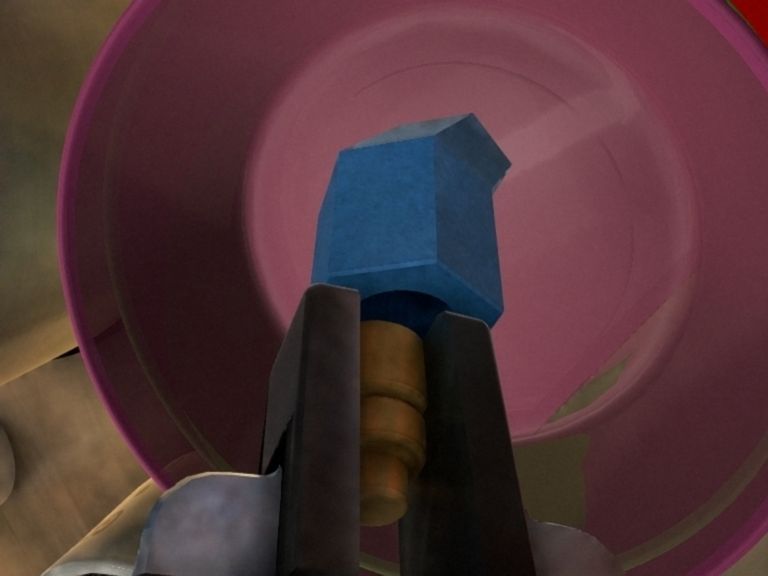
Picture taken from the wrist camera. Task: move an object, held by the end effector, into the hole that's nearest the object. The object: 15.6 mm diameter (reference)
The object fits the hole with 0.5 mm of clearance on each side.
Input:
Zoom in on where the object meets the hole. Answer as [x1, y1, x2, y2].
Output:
[200, 236, 540, 576]
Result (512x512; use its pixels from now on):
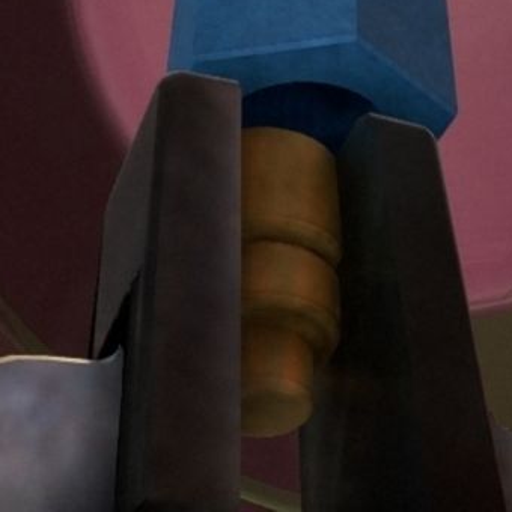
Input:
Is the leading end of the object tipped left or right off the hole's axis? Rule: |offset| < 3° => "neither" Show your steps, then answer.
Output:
Leading end at [262, 181]
20 mm back along its center line: [261, 367]
If it were straight, that would be at [254, 383]
The difference has a component of 7.0 px right
At about 12.21 px/mm, that's 7.0 / 12.21 = 0.6 mm
Its rear end leans asin(0.6 / 20) = 2° that way, so its leading end points left
Answer: neither
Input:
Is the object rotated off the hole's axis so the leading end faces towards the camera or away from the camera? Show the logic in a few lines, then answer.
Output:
If it were straight, the object would be seen about 57° from end-on
It's seen about 49° from end-on
Its rear end leans 57 - 49 = 8° towards the camera, so its leading end points away from the camera
Answer: Away
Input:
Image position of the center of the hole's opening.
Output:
[303, 135]
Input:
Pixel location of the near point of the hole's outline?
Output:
[306, 81]
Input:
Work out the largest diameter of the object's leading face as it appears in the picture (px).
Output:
162 px
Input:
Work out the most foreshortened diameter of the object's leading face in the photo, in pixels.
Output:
109 px
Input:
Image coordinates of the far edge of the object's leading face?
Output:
[262, 233]
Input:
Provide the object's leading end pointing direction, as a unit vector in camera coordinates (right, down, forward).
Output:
[-0.01, -0.68, 0.73]
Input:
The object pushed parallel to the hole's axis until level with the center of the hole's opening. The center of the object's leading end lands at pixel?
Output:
[263, 134]
